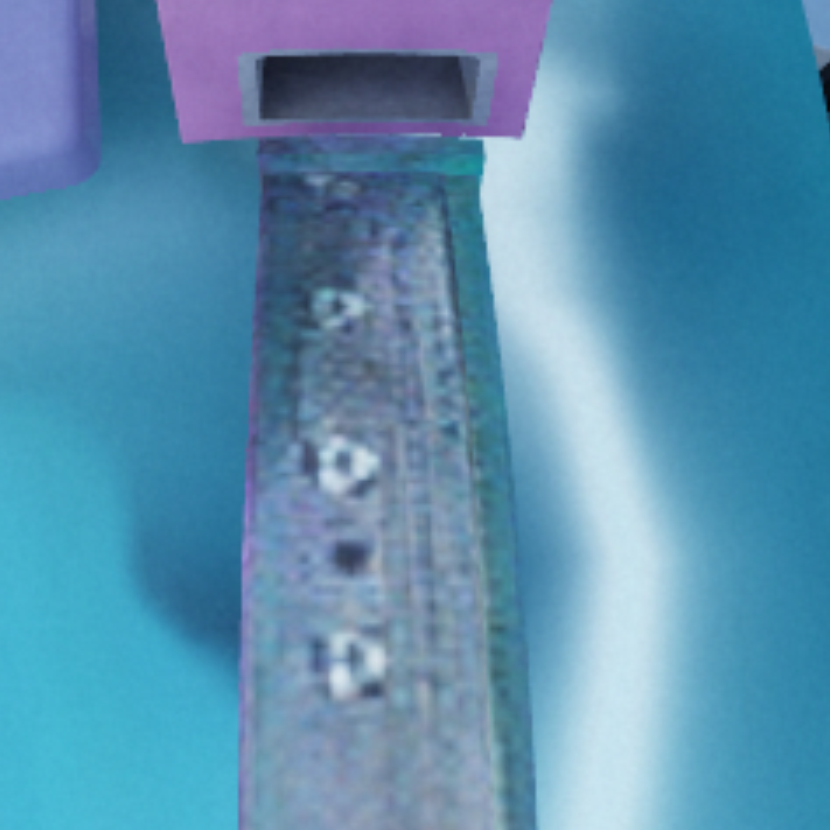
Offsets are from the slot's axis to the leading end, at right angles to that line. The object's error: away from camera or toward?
Away from the camera.
